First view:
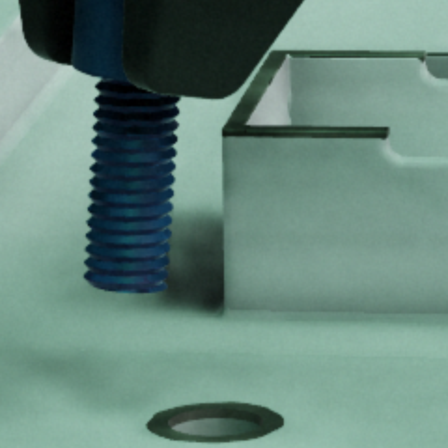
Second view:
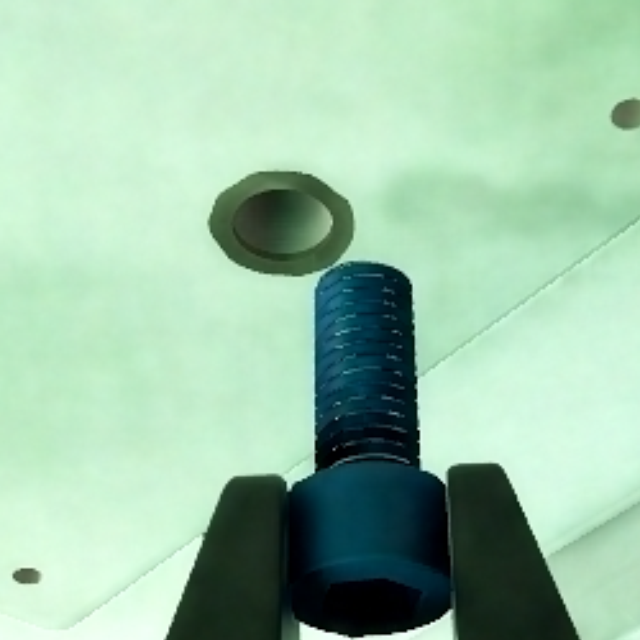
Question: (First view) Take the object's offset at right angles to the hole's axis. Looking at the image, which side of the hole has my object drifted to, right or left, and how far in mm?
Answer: Left, 8 mm

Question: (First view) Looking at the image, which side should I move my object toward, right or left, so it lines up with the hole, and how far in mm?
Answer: Right, 8 mm

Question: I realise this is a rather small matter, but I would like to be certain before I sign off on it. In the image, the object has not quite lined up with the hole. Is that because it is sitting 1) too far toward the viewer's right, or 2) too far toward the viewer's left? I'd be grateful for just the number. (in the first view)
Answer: 2

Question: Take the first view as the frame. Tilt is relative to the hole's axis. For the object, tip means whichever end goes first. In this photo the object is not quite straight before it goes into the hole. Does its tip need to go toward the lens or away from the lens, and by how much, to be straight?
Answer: Away from the lens, 2°

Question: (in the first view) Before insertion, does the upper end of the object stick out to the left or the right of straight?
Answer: right

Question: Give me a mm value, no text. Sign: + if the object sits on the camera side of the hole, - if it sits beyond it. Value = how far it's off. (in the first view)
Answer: -3

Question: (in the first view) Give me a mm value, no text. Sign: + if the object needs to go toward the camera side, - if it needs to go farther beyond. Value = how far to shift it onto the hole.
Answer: 3

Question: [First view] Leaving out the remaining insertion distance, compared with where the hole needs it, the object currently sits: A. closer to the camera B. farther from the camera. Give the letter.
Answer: B
